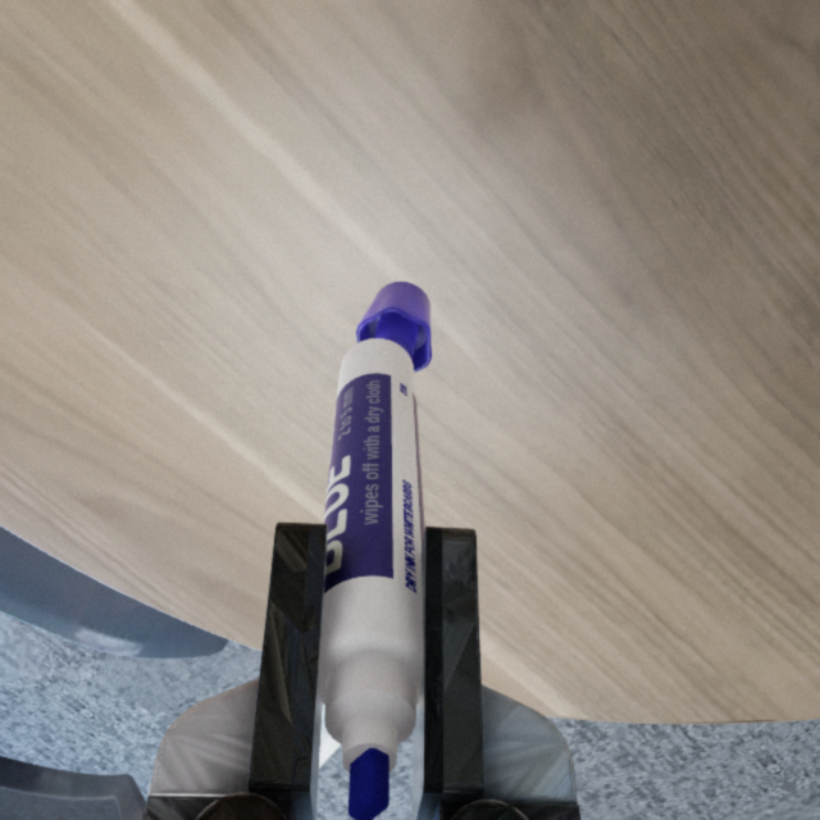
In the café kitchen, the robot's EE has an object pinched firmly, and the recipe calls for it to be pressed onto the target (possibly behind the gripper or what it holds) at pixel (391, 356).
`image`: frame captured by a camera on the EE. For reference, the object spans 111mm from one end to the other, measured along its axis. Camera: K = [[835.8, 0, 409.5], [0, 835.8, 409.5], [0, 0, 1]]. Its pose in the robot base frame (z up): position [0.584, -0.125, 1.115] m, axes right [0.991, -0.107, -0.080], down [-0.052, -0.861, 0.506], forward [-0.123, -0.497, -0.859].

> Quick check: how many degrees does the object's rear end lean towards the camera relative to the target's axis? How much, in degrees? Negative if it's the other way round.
1
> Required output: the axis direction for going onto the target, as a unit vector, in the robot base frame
[0.00, 0.00, -1.00]
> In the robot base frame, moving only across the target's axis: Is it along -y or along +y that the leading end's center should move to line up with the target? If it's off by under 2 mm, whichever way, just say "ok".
ok
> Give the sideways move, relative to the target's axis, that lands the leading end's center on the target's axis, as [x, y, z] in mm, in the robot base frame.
[2.6, 0.0, 0.0]
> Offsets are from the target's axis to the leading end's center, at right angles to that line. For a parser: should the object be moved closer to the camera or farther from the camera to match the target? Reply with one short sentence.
It should be moved closer to the camera.
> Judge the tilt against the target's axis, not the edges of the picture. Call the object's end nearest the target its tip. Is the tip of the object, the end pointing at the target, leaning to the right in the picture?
No
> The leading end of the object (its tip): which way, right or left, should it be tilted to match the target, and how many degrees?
Right, 6°
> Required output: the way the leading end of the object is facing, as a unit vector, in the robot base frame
[-0.10, 0.01, -0.99]
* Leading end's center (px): (377, 371)
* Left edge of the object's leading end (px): (341, 364)
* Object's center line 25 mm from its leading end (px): (376, 427)
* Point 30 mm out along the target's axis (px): (377, 421)
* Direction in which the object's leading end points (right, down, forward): [-0.02, -0.51, 0.86]
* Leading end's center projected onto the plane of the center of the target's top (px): (380, 356)
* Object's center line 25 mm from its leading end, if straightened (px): (363, 427)
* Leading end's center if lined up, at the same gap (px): (388, 370)
